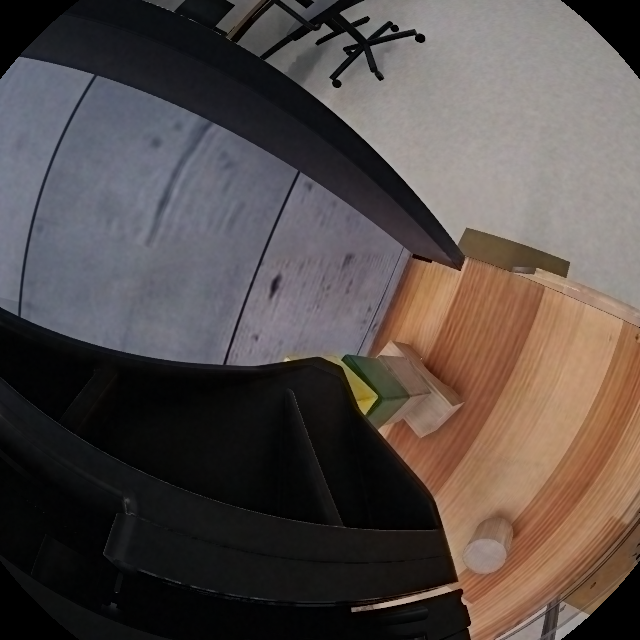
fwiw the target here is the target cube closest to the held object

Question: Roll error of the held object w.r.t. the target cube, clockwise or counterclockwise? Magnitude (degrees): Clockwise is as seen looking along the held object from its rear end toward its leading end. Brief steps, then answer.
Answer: Across its leading end, its midline runs from [321, 377] to [362, 420]
Matched to the target cube, that would run from [323, 375] to [359, 422]
So it's rolled about 7° counterclockwise
Answer: 7° counterclockwise

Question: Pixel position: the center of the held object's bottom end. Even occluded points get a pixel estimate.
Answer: [340, 398]

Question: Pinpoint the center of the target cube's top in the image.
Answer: [344, 396]

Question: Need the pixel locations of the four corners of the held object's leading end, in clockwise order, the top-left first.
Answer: [335, 354], [379, 396], [346, 441], [309, 399]

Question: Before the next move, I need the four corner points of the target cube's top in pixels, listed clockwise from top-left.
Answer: [345, 352], [383, 400], [343, 440], [313, 393]

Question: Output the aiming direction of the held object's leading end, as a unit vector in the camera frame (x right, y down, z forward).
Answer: [0.68, 0.09, 0.73]

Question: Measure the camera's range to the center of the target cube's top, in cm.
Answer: 12.8 cm

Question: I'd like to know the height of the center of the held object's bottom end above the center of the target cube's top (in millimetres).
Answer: 2.9

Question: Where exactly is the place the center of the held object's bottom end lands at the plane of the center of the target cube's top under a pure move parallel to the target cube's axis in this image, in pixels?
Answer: [344, 398]
